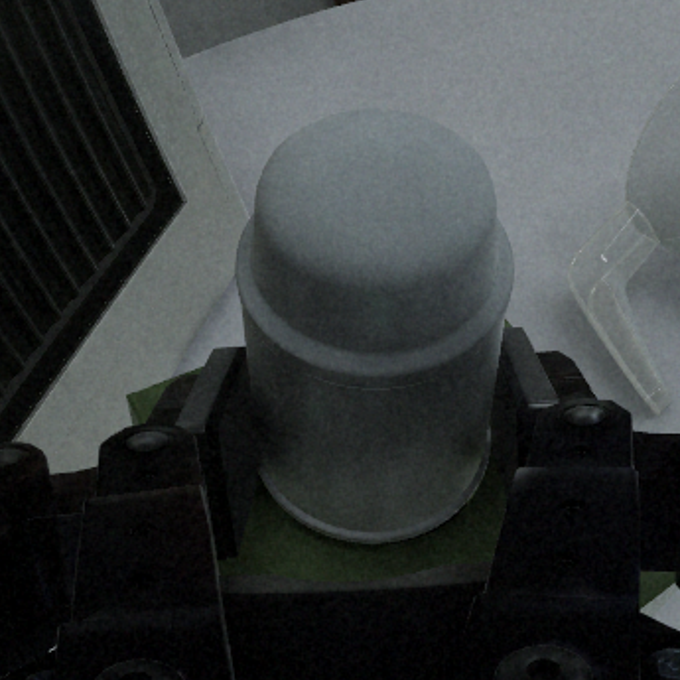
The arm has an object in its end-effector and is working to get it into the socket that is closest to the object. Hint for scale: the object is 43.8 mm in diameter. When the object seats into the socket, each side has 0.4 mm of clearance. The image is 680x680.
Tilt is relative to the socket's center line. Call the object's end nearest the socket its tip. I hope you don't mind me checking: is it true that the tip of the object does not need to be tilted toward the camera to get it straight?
No

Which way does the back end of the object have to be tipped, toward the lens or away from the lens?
Away from the lens

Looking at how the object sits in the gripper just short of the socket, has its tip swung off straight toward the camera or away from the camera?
Its tip has swung 6° away from the camera.

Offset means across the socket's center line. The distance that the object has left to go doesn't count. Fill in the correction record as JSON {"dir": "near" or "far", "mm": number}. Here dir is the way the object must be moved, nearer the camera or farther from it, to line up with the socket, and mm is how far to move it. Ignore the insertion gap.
{"dir": "far", "mm": 2}

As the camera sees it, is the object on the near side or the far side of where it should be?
the near side

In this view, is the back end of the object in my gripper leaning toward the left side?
Yes

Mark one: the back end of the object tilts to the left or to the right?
left
